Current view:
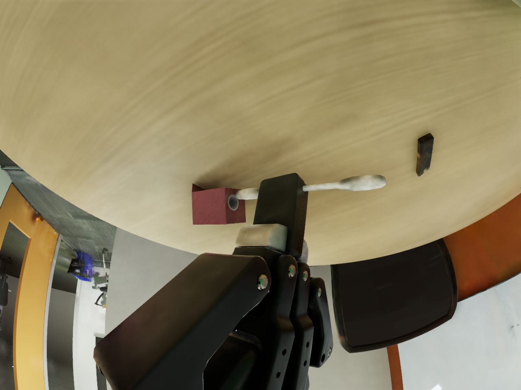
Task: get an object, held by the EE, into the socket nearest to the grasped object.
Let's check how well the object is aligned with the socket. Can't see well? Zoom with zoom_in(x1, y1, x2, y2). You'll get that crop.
zoom_in(200, 140, 300, 240)
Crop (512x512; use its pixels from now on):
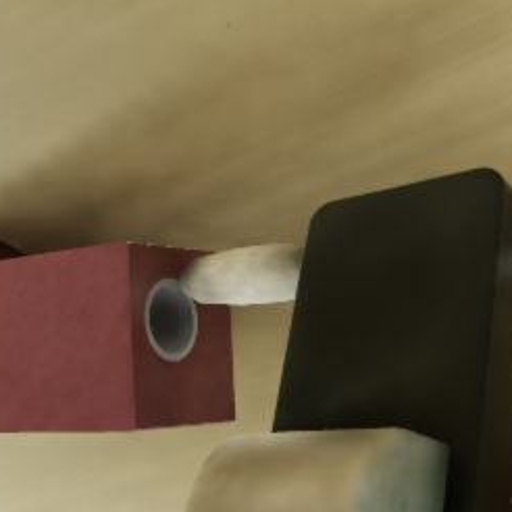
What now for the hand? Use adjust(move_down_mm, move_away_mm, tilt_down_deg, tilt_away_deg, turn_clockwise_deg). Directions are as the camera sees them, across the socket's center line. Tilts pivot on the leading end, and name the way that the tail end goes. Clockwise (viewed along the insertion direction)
adjust(4.1, -2.5, -1, 6, 0)
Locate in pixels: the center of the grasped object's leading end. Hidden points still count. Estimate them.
[186, 281]
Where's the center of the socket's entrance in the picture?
[171, 319]
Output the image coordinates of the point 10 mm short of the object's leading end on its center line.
[252, 275]
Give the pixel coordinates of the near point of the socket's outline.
[149, 322]
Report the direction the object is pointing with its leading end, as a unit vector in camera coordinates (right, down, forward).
[-0.78, 0.07, 0.62]
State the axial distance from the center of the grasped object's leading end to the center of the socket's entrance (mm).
0.7 mm
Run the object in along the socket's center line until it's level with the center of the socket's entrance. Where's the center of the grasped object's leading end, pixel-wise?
[181, 282]
